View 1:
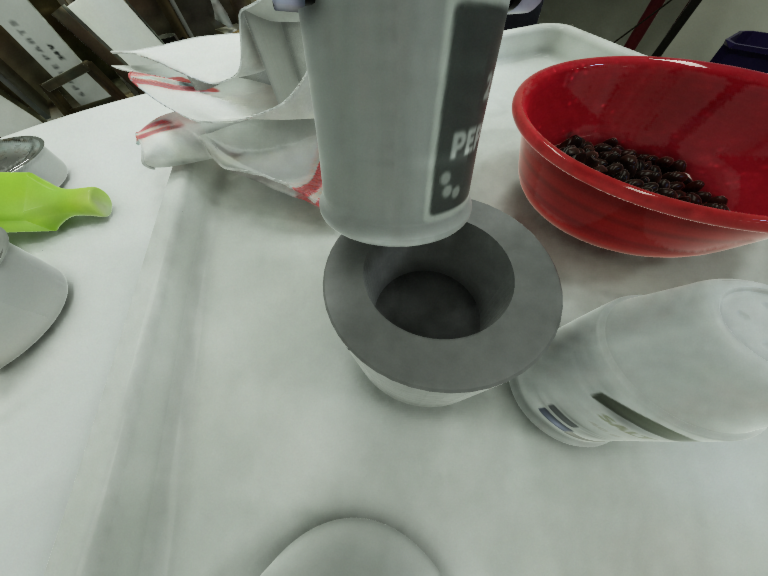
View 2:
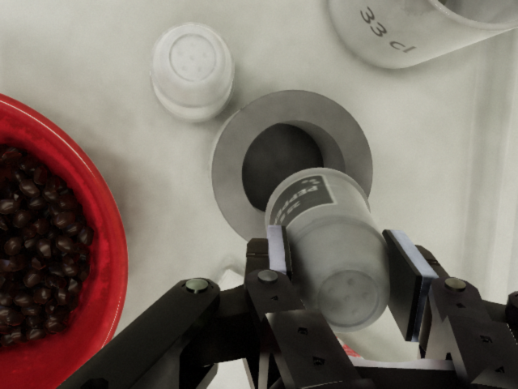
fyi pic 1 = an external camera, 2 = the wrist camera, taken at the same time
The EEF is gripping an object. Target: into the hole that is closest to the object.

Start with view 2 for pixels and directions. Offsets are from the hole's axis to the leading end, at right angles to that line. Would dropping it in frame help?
No

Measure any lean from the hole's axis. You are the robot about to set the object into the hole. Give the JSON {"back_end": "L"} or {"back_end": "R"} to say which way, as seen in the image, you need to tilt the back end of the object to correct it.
{"back_end": "R"}

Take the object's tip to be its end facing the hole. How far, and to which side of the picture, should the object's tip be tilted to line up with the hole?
7° to the left

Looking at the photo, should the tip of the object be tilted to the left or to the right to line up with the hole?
To the left.

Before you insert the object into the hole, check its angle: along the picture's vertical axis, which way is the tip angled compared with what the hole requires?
Up

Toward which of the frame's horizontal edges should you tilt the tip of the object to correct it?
Toward the bottom edge

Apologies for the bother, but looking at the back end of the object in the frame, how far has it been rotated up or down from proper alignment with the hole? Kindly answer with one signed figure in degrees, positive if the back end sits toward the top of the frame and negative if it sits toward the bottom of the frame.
-10°

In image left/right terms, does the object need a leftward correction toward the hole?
Yes
